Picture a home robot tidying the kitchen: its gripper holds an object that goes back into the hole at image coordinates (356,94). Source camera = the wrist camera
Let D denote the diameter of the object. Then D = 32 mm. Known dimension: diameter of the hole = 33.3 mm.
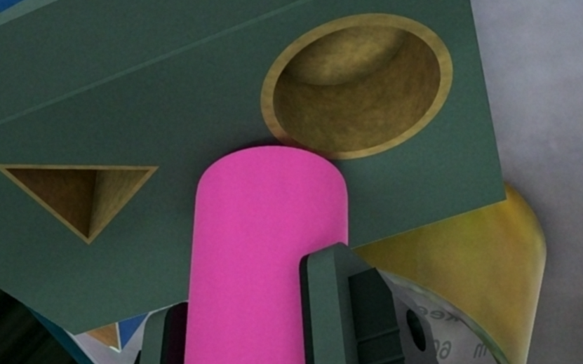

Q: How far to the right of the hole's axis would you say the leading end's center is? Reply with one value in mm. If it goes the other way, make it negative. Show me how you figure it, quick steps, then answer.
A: Leading end at [272, 195], hole at [356, 94]
Gap along the axis ≈ 5.7 mm
Pushed straight in, it lands at [269, 175]
Its miss has a component of 101.7 px to the left
Scale that way ≈ 4.8 px/mm
Offset = 101.7 / 4.8 = 21.2 mm
So: -21.2
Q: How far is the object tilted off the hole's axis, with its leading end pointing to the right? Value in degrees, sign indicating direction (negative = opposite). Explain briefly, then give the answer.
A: Leading end at [272, 195]
30 mm back along its center line: [271, 328]
If it were straight, that would be at [289, 325]
The difference has a component of 17.4 px to the left
At about 5.55 px/mm, that's 17.4 / 5.55 = 3.1 mm
Its tail end leans asin(3.1 / 30) = 6° that way, so its leading end points to the right
So: 6
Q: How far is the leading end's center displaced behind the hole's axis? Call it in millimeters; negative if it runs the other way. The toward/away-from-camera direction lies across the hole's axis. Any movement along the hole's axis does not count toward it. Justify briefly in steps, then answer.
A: Leading end at [272, 195], hole at [356, 94]
Gap along the axis ≈ 5.7 mm
Pushed straight in, it lands at [269, 175]
Its miss has a component of 61.2 px away from the viewer
Scale that way ≈ 3.3 px/mm
Offset = 61.2 / 3.3 = 18.5 mm
So: 18.5
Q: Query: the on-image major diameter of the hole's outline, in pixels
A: 171
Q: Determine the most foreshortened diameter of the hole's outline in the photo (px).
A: 121
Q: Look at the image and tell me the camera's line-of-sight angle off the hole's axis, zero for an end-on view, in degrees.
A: 44
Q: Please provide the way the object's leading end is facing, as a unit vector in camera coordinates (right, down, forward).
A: [-0.02, -0.73, 0.68]
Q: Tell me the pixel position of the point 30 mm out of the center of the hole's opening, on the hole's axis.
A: [393, 217]
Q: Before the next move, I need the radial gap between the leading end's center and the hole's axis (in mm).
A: 28.2
